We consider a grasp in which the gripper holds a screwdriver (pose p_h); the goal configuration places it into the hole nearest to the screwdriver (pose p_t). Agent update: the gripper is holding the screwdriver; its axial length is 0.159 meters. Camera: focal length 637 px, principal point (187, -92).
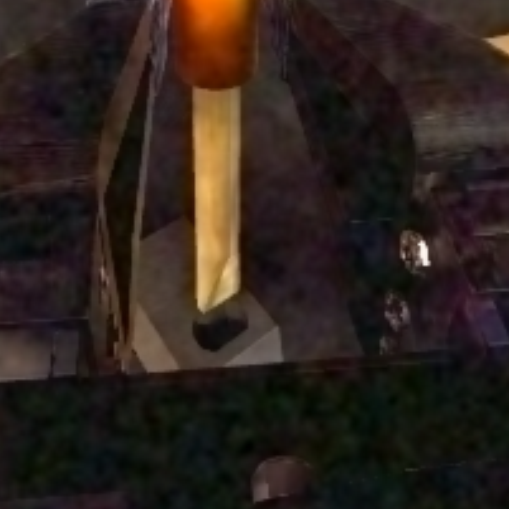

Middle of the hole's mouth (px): (220, 324)
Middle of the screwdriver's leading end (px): (218, 298)
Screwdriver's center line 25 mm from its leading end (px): (217, 230)
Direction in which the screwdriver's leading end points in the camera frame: [0.02, 0.94, 0.35]
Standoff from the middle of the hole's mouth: 1 mm
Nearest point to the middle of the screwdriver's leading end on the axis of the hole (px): (219, 321)
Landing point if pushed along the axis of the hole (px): (218, 301)
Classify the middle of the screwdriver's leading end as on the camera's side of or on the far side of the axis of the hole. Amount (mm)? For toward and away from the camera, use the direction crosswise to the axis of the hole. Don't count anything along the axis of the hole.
7 mm to the far side
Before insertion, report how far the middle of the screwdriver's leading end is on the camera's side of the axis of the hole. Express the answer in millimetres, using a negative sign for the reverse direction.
-7
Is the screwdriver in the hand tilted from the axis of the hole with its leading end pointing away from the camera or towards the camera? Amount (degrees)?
1 deg away
